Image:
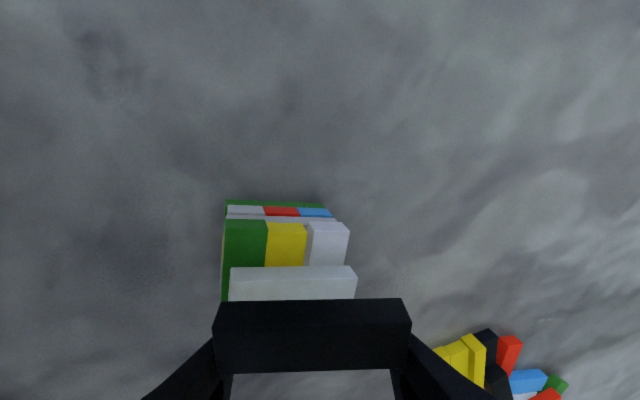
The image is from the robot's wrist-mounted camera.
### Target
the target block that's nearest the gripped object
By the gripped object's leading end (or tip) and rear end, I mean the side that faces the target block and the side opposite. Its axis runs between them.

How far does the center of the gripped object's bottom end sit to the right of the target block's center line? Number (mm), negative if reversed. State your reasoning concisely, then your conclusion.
Leading end at (312, 321), target block at (286, 249)
Gap along the axis ≈ 40.1 mm
Pushed straight on, it lands at (285, 254)
Its miss has a component of 2.7 px to the left
Scale that way ≈ 2.5 px/mm
Offset = 2.7 / 2.5 = 1.1 mm
Answer: -1.1
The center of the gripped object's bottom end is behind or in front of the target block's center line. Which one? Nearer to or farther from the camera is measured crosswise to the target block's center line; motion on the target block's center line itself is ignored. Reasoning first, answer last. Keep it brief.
Leading end at (312, 321), target block at (286, 249)
Gap along the axis ≈ 40.1 mm
Pushed straight on, it lands at (285, 254)
Its miss has a component of 4.3 px away from the viewer
Scale that way ≈ 2.13 px/mm
Offset = 4.3 / 2.13 = 2.0 mm
Answer: Behind
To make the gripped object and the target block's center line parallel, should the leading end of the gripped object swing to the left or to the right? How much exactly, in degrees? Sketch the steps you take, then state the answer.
Leading end at (312, 321)
10 mm back along its center line: (313, 349)
If it were straight, that would be at (322, 347)
The difference has a component of 9.2 px to the left
At about 3.89 px/mm, that's 9.2 / 3.89 = 2.4 mm
Its rear end leans asin(2.4 / 10) = 14° that way, so its leading end points to the right
Answer: Left, 14°
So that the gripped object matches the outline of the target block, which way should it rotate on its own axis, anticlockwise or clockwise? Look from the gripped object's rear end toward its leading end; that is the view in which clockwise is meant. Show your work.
Across its leading end, its midline runs from (223, 323) to (398, 319)
Matched to the target block, that would run from (223, 313) to (396, 328)
So it's rolled about 8° anticlockwise
Answer: Clockwise
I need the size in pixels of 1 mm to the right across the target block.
2.5
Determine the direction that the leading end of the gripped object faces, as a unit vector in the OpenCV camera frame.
[-0.05, -0.36, 0.93]
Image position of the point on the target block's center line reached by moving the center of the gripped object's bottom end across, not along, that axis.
(313, 314)
